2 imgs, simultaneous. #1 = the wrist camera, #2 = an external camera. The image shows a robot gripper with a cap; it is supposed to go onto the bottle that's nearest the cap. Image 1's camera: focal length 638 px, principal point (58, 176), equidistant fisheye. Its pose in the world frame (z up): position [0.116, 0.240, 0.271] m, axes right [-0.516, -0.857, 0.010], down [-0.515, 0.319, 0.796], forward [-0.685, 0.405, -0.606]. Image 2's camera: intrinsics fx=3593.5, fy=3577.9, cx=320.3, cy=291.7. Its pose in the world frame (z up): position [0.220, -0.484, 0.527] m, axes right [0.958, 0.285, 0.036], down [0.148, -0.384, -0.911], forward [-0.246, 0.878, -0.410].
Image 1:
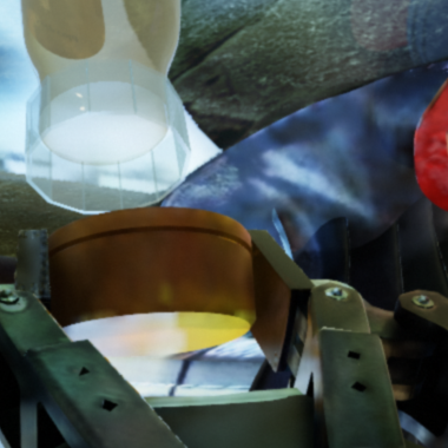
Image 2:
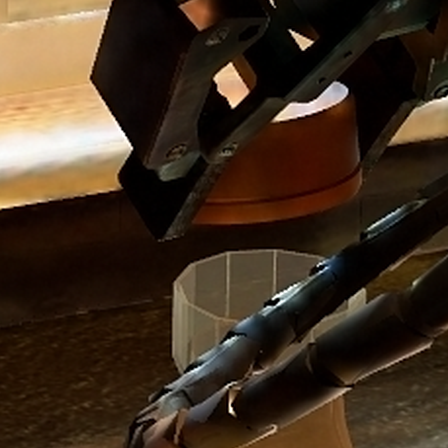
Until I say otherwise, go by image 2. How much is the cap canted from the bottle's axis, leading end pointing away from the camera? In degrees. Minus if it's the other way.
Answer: -8
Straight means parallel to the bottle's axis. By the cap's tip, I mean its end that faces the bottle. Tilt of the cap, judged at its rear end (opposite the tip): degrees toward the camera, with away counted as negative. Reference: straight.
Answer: -8°
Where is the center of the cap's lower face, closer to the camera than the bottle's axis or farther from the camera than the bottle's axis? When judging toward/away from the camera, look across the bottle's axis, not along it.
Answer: closer
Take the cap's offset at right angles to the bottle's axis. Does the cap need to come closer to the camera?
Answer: No.
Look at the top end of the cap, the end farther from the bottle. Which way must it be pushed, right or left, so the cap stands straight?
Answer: Right
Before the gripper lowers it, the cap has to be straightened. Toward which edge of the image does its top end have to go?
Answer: Right
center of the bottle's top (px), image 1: (107, 167)
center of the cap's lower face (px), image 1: (145, 248)
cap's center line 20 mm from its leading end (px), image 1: (149, 323)
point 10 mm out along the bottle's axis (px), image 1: (109, 196)
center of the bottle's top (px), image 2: (270, 287)
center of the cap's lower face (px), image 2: (253, 194)
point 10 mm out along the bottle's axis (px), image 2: (271, 250)
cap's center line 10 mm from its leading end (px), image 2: (250, 155)
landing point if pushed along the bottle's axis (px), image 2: (250, 298)
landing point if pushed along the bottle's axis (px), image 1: (137, 163)
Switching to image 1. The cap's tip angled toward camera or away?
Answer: toward
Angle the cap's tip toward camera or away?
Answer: away
